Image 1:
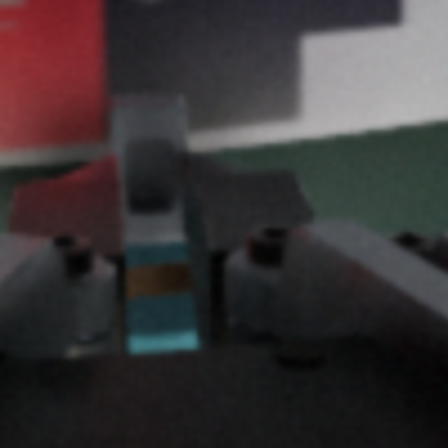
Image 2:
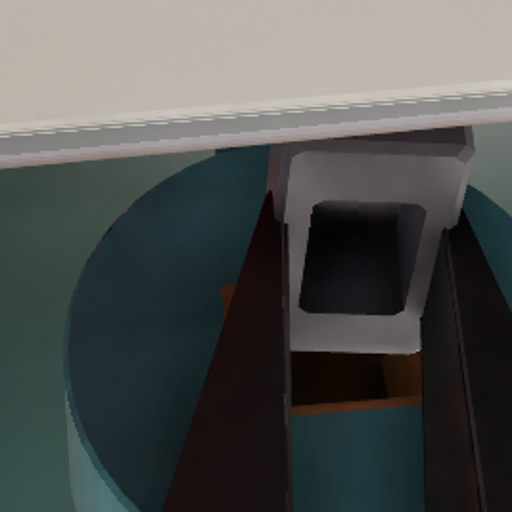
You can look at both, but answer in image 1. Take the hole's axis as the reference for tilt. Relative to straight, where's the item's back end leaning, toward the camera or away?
It's leaning away from the camera.
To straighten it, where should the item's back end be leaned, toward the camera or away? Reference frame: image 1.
It should be leaned toward the camera.
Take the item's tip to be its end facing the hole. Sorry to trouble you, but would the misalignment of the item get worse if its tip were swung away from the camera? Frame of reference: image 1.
No
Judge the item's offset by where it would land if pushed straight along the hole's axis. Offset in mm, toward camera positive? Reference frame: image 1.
1.9 mm
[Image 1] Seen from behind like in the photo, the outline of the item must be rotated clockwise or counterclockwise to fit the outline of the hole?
counterclockwise
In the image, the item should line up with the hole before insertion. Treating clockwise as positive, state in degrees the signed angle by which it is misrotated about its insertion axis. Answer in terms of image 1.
+7°
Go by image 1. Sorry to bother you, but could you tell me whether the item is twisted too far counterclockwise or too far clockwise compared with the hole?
Clockwise
